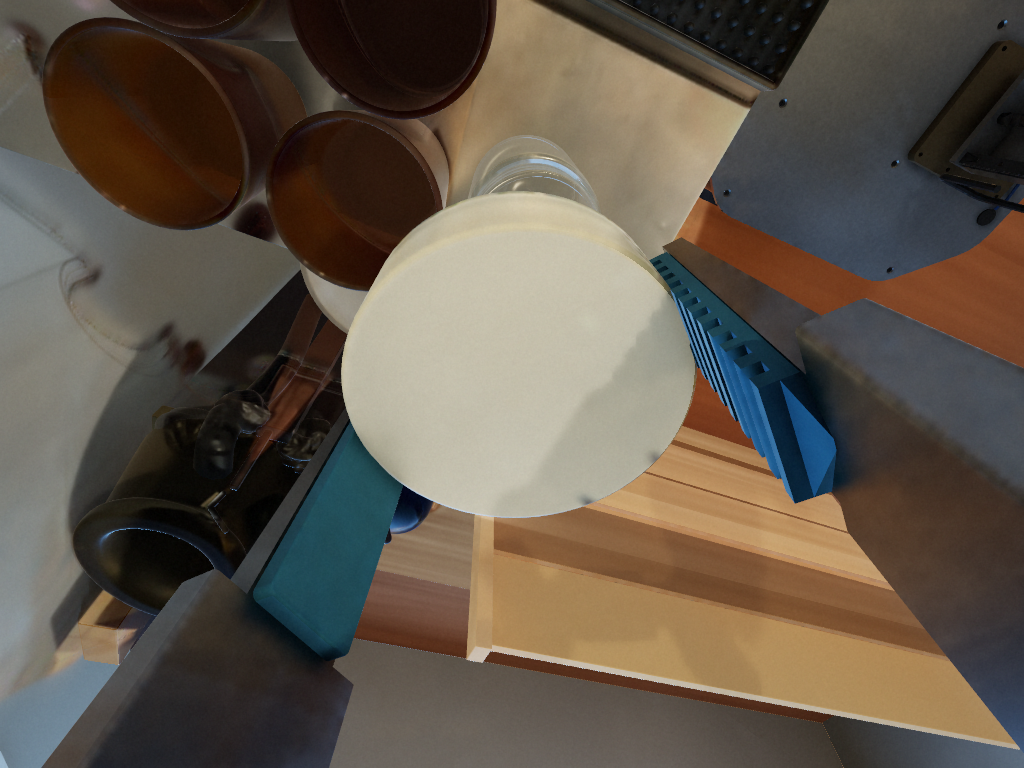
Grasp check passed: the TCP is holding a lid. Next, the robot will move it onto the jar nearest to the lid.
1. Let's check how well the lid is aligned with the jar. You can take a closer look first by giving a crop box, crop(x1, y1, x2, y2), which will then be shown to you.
crop(280, 10, 800, 530)
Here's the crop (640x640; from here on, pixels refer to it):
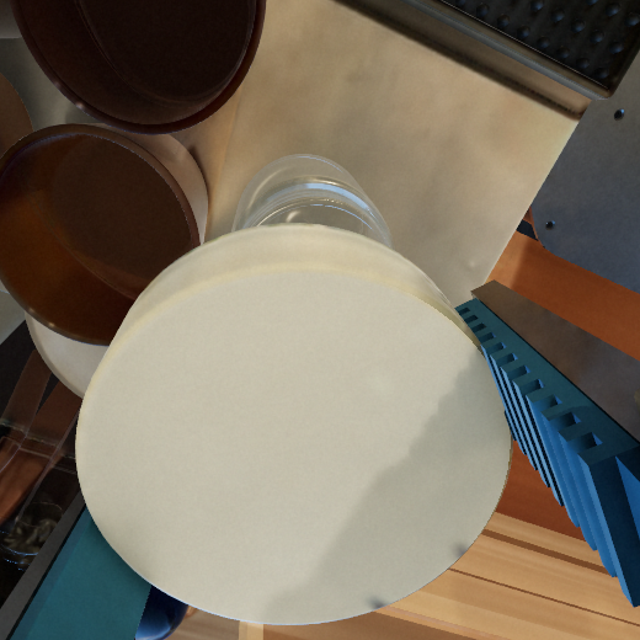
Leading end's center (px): (290, 411)
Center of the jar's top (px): (313, 288)
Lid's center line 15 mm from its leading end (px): (294, 461)
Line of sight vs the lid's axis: 29.5 degrees
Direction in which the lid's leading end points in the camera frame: [-0.03, -0.56, 0.83]
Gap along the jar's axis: 106.8 mm
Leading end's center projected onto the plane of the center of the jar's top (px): (281, 251)
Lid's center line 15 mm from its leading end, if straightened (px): (293, 460)

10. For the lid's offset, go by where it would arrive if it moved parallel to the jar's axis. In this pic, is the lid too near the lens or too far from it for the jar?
Too near

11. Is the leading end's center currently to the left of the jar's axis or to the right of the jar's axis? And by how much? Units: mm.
8.9 mm left

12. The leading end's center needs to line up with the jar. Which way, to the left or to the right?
Right
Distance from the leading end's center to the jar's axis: 16.0 mm
